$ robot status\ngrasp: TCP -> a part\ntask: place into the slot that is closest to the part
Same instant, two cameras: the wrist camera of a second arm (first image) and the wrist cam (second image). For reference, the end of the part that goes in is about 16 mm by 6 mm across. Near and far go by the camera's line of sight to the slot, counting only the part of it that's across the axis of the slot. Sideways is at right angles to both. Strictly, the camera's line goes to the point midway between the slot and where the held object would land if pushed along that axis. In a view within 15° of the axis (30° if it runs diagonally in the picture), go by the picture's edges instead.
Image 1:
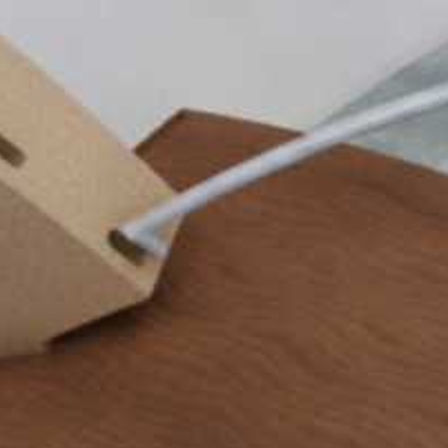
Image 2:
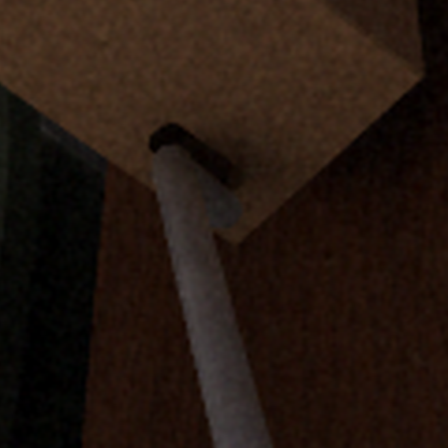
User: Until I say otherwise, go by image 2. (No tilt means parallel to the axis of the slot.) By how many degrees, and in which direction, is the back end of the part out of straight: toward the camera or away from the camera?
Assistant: 10°, toward the camera
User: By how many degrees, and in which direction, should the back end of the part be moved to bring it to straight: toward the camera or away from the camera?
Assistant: 10°, away from the camera
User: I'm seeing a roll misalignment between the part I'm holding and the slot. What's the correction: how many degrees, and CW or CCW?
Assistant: 5° CCW
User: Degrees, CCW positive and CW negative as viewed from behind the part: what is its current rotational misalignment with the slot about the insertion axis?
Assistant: -5°
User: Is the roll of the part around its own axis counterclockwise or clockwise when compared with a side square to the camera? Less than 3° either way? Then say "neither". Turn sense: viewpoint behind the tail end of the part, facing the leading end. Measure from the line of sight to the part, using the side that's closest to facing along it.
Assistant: Counterclockwise
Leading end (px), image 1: (139, 242)
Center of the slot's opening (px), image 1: (126, 248)
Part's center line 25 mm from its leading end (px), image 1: (208, 206)
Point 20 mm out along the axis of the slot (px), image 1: (176, 228)
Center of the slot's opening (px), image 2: (196, 160)
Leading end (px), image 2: (194, 180)
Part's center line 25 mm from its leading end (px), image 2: (215, 260)
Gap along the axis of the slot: 5.4 mm
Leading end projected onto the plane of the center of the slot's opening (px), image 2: (196, 160)
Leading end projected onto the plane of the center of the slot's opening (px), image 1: (126, 248)
